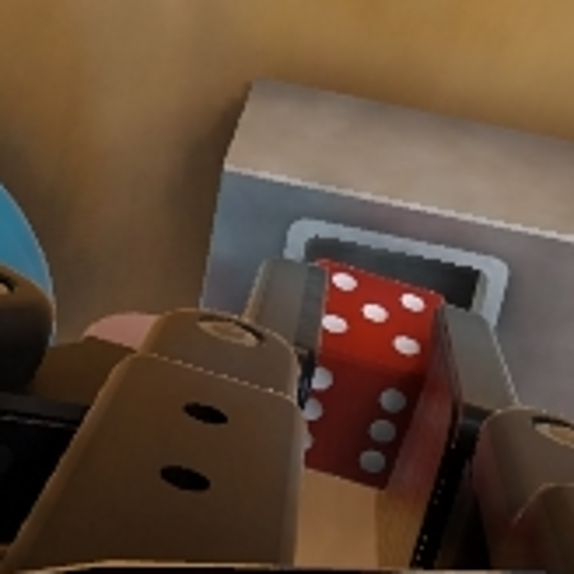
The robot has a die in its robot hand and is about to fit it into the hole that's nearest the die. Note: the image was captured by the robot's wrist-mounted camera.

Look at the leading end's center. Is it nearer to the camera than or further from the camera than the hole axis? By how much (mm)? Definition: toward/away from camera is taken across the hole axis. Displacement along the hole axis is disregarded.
nearer, 2.3 mm
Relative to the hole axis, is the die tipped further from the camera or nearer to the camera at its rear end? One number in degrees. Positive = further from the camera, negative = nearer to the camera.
-3.4
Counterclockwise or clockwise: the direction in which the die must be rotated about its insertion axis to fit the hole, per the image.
counterclockwise
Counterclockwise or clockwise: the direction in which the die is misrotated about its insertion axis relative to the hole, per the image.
clockwise
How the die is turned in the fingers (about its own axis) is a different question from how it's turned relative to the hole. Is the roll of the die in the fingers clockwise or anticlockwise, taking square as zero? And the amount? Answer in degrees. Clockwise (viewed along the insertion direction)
anticlockwise, 1.2 deg
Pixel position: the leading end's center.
(363, 329)
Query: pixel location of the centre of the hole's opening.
(381, 328)
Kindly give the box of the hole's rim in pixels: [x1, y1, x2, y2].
[275, 232, 492, 420]
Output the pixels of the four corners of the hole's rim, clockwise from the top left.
(305, 232), (492, 271), (453, 420), (275, 383)
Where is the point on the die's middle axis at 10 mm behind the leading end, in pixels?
(352, 386)
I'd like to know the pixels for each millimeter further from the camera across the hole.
7.2
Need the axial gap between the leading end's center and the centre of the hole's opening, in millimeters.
3.5 mm
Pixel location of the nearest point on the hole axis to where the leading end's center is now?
(378, 348)
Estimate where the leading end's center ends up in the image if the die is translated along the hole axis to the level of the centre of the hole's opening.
(366, 309)
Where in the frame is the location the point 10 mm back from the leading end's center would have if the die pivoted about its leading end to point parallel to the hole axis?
(354, 391)
